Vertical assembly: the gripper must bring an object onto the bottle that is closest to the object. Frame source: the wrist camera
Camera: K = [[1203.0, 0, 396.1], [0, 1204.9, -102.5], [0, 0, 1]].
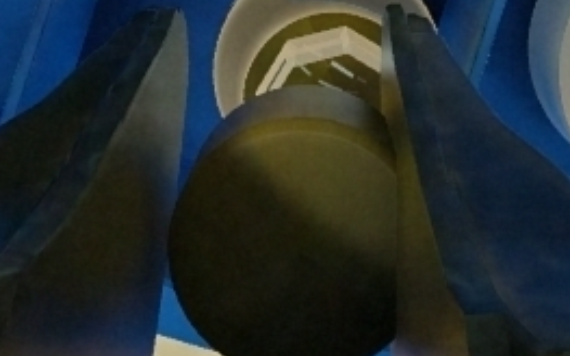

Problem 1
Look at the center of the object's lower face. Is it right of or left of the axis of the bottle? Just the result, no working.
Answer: Left

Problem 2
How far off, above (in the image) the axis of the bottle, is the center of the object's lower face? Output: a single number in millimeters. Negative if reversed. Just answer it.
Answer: -7

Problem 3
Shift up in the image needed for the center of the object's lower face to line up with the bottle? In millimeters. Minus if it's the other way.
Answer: 7

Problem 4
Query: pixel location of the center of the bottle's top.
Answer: (336, 125)

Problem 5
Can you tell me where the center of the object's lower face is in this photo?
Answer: (304, 199)

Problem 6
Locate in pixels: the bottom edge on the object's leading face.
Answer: (304, 314)

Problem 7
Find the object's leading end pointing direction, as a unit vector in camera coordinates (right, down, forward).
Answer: [-0.05, -0.03, 1.00]

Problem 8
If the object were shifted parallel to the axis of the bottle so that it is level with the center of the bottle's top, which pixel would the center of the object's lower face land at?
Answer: (304, 178)

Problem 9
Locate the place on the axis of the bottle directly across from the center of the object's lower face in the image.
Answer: (338, 143)

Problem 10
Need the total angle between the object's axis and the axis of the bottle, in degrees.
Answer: 1°
